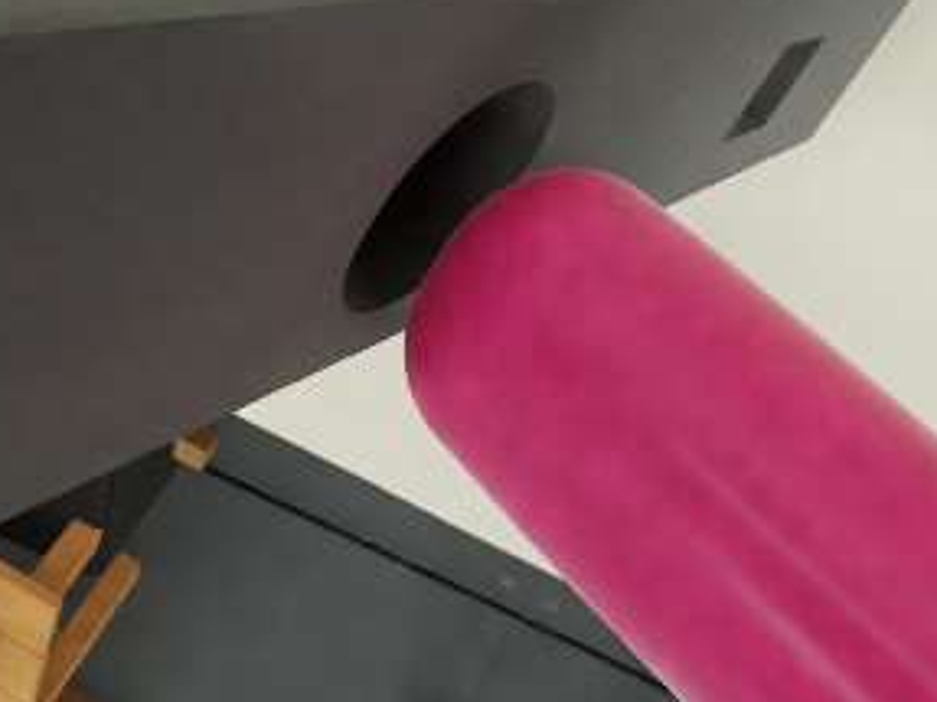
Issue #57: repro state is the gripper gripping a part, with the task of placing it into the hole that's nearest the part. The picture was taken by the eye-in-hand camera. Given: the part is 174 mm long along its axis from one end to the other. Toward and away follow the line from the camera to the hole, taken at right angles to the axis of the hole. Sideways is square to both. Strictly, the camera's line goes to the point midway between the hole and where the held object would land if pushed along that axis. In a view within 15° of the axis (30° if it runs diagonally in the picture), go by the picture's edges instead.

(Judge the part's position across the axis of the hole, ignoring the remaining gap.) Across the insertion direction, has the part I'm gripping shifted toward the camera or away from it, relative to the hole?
It has shifted toward the camera.

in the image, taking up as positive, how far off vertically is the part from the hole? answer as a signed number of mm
-1.7 mm

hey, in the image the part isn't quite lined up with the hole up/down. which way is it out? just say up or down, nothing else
down

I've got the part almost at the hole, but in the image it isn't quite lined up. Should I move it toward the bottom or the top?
top
